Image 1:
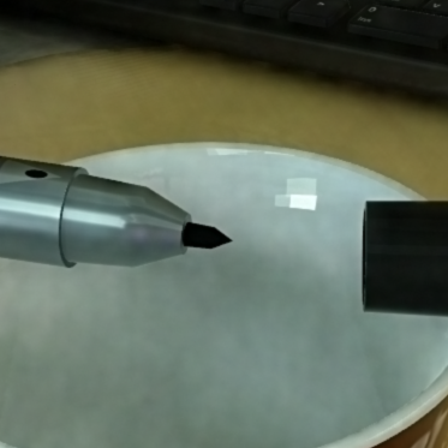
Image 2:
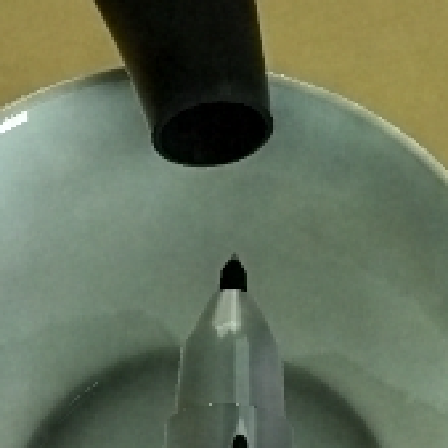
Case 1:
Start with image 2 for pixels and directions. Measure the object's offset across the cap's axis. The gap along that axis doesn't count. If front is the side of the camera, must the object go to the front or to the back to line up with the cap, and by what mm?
To the back, 2.7 mm.
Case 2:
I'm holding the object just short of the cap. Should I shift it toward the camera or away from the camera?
I should shift it away from the camera.
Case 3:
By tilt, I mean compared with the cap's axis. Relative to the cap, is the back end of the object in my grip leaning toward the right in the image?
No
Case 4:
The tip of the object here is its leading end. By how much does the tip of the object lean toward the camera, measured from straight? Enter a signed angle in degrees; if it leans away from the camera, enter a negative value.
-4.4°
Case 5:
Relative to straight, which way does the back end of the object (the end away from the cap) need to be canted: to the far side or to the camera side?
Far side
